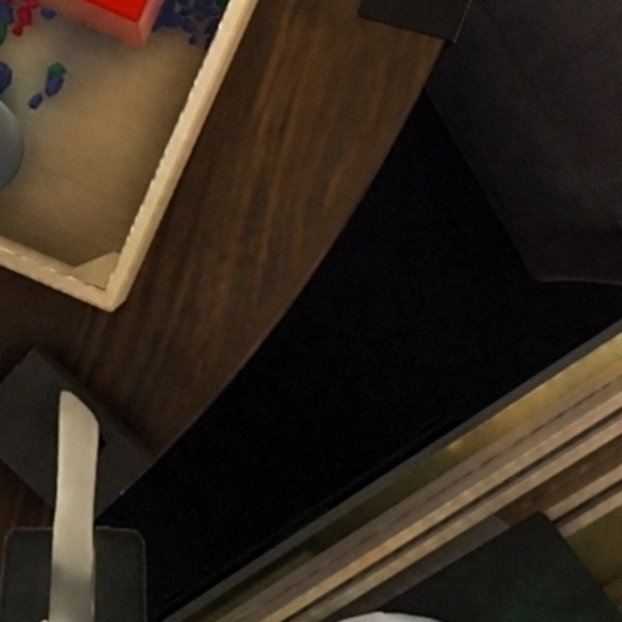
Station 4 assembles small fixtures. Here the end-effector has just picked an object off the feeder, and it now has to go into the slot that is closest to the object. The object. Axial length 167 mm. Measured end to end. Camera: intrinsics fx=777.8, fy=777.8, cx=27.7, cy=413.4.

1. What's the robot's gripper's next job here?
Tilt the object's tail end 5° to the left, pivoting on its leading end. Shift the object 8 mm toward the bottom of the picture. Then slide it straight in.
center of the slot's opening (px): (80, 430)
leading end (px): (79, 406)
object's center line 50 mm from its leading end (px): (77, 448)
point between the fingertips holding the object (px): (71, 563)
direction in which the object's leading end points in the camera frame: [0.07, -0.21, 0.97]
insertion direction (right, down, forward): [0.17, -0.18, 0.97]
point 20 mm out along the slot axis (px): (73, 445)
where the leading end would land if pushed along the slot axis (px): (80, 405)
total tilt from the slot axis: 6°
